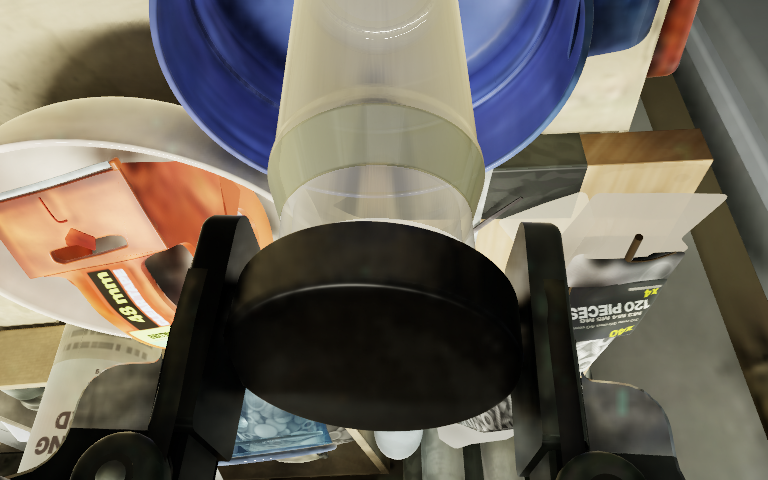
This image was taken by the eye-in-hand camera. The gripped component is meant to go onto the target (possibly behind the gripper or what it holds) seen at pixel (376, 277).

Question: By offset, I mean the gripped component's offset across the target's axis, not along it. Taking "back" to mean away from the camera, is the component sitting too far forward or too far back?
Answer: too far forward

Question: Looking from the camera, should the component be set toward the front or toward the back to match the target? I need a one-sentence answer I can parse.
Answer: It should be set toward the back.

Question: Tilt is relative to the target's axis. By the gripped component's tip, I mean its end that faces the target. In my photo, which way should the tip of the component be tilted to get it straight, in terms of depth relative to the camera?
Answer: Toward the camera

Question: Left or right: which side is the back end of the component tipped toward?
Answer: Left

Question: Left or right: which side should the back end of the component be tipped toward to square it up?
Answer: Right
